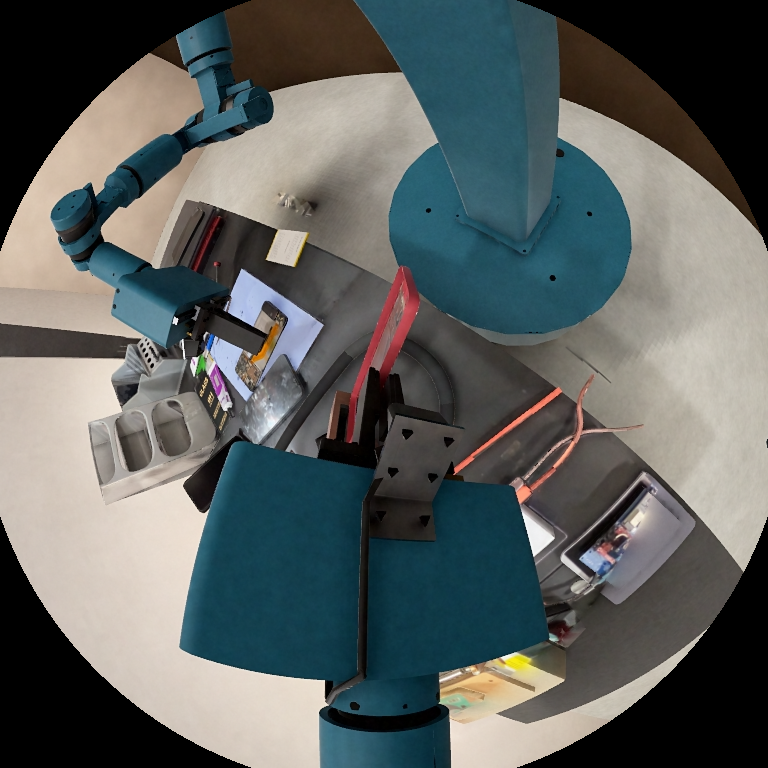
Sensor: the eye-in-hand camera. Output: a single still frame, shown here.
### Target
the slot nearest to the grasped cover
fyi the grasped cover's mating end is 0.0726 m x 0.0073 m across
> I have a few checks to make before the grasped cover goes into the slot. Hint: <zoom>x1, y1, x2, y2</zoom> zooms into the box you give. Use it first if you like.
<zoom>170, 240, 470, 540</zoom>
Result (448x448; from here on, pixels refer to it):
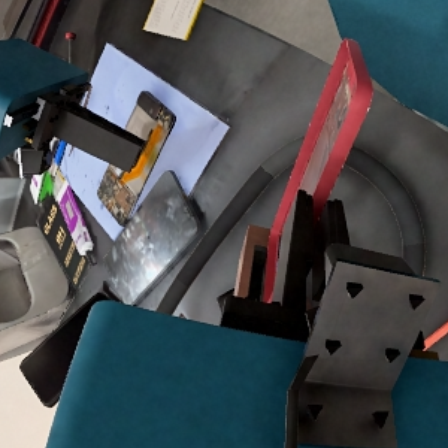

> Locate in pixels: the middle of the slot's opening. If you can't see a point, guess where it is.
[256, 292]

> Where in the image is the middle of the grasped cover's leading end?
[270, 274]

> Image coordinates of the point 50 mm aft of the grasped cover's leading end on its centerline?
[292, 219]

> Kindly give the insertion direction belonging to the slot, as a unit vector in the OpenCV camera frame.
[-0.31, 0.71, 0.63]

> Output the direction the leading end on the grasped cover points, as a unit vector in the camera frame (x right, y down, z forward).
[-0.33, 0.72, 0.61]

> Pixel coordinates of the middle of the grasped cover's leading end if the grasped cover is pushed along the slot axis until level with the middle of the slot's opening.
[267, 284]

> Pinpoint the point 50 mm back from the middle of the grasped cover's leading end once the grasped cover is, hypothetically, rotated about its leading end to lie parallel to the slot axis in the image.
[291, 220]

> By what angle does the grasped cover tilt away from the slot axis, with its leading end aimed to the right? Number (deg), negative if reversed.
-1

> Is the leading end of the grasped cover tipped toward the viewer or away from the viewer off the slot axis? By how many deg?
Toward, 1°

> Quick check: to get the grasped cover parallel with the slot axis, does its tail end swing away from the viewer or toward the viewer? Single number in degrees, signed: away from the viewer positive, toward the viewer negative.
-1

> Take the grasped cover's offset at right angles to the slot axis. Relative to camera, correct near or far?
Near

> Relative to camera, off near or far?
Far

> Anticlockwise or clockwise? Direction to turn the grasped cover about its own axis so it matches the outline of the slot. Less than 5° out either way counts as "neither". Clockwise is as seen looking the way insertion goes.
neither
